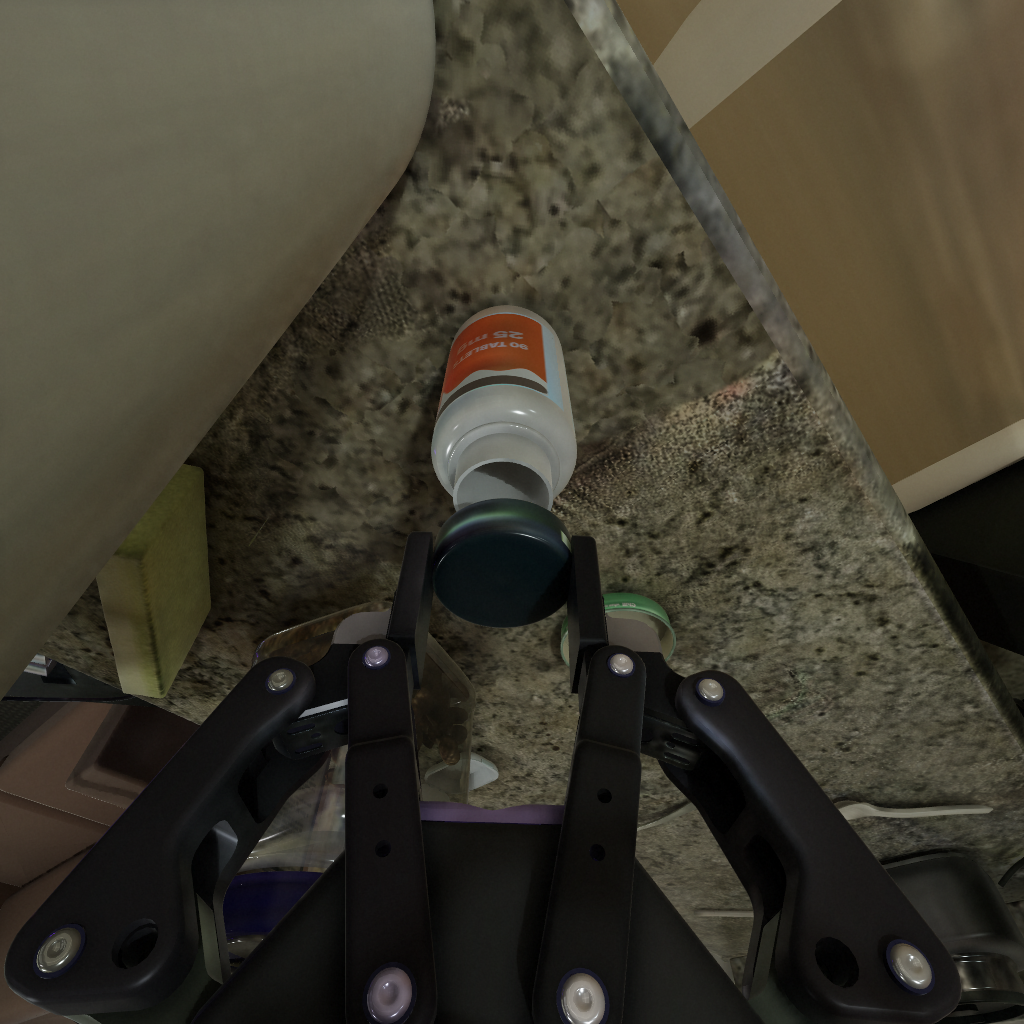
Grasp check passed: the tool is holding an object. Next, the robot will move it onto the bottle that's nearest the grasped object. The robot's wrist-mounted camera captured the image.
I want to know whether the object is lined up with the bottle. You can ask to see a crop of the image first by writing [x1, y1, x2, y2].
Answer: [340, 420, 600, 680]
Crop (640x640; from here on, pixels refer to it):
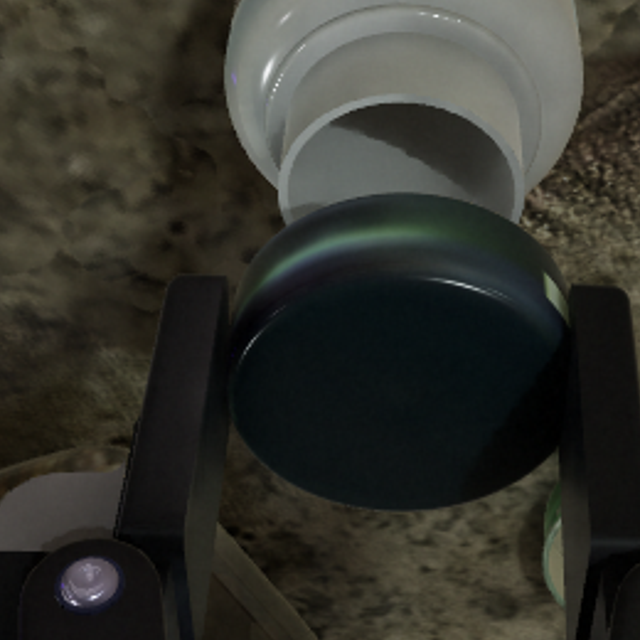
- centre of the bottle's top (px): (401, 196)
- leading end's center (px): (402, 321)
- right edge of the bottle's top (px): (525, 199)
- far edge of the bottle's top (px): (399, 289)
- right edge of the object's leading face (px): (571, 323)
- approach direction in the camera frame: [0.00, -0.64, 0.77]
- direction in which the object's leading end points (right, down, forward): [-0.01, -0.64, 0.76]
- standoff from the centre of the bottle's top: 19.4 mm
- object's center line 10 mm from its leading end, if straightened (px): (401, 381)
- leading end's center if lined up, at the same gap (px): (398, 298)
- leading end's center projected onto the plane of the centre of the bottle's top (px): (405, 218)
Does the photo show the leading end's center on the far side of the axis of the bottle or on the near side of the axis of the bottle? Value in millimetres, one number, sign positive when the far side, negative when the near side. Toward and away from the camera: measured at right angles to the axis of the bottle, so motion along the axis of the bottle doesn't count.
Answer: +3.6
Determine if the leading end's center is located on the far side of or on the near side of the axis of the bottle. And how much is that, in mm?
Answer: far side, 3.6 mm
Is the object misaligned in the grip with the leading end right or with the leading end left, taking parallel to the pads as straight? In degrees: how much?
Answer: left, 2°
